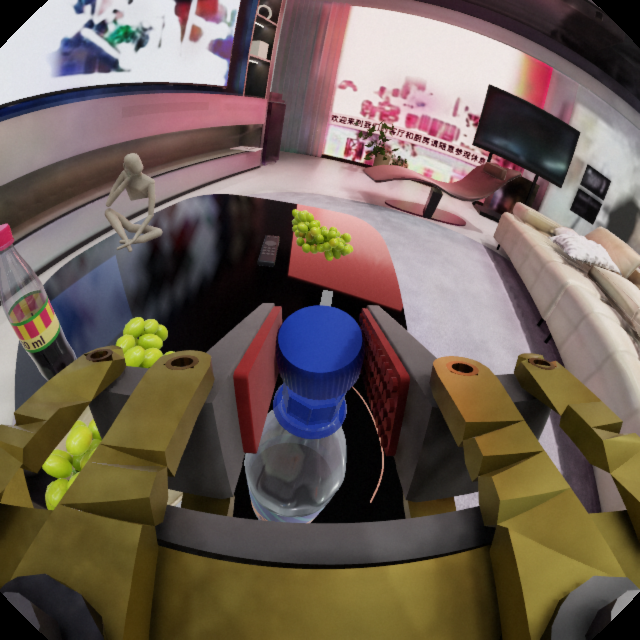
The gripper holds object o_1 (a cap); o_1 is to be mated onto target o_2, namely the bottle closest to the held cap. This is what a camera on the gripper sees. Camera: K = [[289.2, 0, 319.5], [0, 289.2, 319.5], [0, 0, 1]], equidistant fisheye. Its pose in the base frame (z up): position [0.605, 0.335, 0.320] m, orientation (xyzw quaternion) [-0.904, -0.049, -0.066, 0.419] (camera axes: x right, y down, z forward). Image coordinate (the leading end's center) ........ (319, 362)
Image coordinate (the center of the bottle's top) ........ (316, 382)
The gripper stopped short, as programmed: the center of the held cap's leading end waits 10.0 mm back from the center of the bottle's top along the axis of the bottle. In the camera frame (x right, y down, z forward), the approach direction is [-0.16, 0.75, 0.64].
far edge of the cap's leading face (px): (326, 330)
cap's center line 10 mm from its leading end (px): (320, 346)
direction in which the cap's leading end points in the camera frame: [-0.01, 0.65, 0.76]
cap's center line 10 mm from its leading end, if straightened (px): (324, 343)
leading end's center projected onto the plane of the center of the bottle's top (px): (315, 379)
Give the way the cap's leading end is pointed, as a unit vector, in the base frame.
[0.14, 0.17, -0.98]
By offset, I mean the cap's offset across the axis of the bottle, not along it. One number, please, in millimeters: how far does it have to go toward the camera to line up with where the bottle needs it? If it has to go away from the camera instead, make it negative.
+1.7 mm
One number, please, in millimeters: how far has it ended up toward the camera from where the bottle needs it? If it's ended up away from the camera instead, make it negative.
-1.7 mm
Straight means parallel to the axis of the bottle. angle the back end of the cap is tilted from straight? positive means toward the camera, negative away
+11°
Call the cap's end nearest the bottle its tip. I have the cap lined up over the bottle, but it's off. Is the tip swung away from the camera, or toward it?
Away from the camera.
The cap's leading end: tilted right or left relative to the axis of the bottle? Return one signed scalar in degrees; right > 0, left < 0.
7
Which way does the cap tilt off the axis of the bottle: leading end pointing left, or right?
right
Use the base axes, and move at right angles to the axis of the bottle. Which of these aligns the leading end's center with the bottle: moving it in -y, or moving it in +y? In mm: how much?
1.8 mm -y
